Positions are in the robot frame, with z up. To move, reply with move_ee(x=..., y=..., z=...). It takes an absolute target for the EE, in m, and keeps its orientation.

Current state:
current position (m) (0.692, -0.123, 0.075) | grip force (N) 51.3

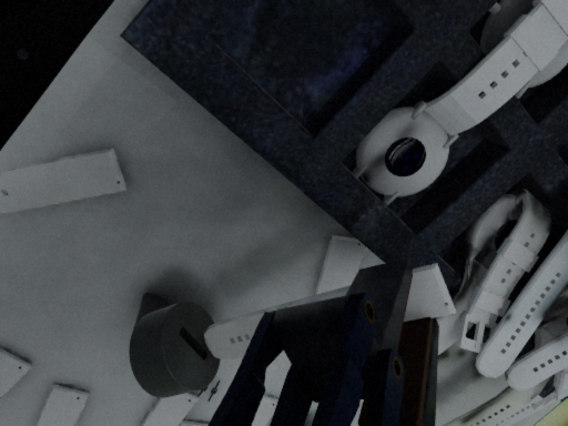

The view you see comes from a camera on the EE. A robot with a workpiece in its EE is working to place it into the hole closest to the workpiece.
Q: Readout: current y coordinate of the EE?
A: -0.123
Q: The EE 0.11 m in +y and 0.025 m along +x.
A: move_ee(x=0.717, y=-0.013, z=0.075)
